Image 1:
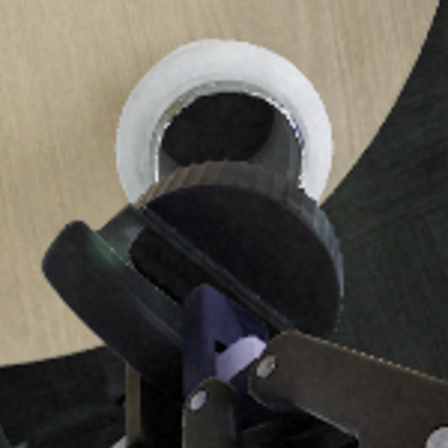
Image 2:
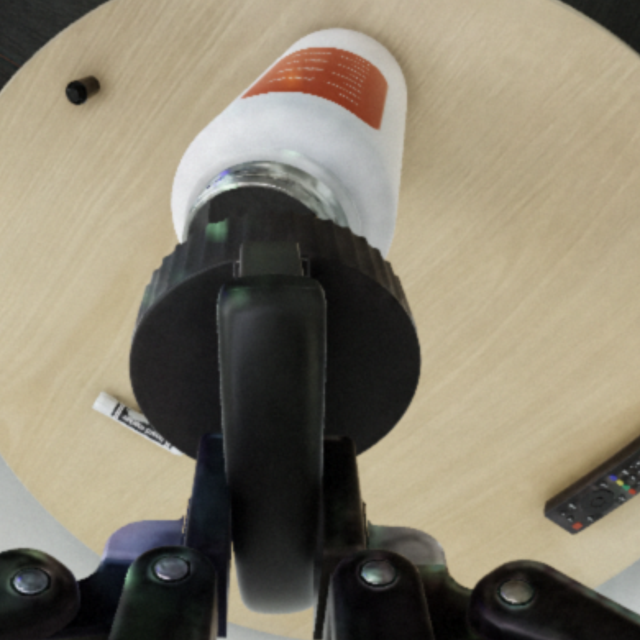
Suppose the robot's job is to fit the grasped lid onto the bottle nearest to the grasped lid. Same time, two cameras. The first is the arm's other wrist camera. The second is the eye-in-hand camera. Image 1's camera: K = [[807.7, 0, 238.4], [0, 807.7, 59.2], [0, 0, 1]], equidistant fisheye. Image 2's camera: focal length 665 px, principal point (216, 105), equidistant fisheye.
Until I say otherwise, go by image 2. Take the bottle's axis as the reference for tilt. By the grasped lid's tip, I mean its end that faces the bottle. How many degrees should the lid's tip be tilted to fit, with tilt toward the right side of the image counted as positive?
13°
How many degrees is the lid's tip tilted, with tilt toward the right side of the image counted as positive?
-13°
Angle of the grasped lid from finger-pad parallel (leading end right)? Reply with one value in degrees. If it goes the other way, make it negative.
-2
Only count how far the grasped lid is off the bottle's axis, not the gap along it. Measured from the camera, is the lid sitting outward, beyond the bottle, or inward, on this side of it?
Inward
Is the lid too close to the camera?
Yes.
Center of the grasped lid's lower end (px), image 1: (228, 266)
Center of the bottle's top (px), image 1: (229, 163)
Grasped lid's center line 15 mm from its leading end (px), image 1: (222, 288)
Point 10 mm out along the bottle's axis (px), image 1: (230, 167)
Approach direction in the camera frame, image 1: [-0.06, -0.03, 1.00]
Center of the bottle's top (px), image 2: (258, 257)
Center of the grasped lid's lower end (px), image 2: (273, 329)
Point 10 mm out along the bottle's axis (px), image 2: (251, 271)
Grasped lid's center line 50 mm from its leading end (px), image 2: (274, 472)
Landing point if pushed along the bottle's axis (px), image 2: (312, 230)
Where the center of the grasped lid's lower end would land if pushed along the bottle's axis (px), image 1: (220, 222)
